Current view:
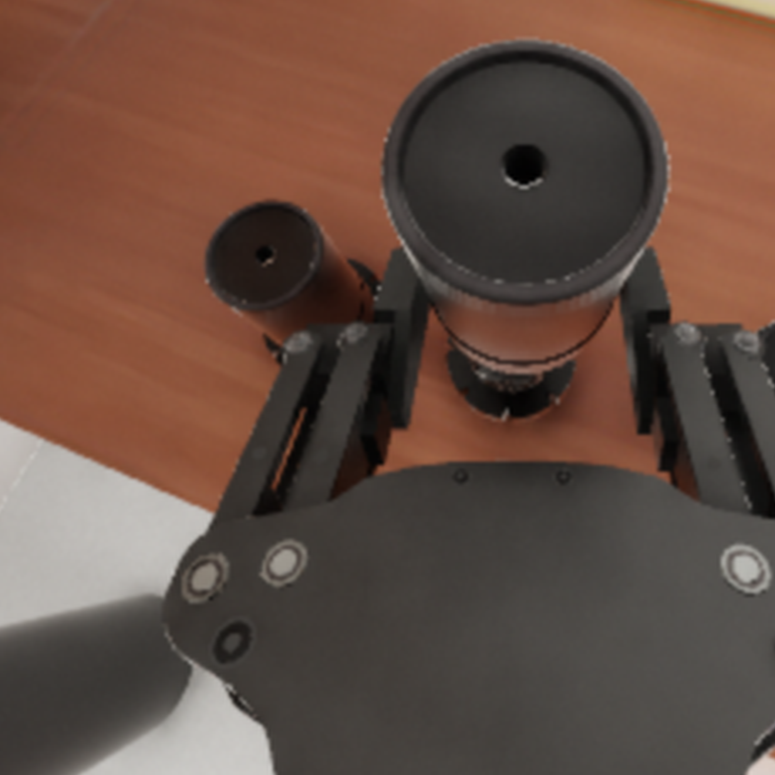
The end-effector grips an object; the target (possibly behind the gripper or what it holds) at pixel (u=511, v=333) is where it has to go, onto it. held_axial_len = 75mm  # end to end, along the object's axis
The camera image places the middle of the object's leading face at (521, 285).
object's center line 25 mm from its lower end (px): (521, 258)

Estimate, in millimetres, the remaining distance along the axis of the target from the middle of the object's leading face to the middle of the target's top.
Can't tell exactly when looking along the axis: probably 77 to 103 mm. A look from the side would settle it.
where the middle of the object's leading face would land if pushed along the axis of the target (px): (520, 361)
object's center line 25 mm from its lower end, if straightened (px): (521, 247)

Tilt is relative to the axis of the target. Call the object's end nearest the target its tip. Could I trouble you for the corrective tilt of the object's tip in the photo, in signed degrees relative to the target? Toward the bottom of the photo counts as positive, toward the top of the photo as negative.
+5°

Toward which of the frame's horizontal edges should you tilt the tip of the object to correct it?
Toward the bottom edge

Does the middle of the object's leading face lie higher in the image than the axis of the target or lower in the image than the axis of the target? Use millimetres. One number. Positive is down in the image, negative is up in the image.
10.7

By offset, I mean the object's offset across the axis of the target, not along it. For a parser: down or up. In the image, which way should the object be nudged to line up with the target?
up

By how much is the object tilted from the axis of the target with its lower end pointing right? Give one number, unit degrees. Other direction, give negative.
0

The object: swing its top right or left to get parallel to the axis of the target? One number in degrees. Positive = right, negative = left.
0
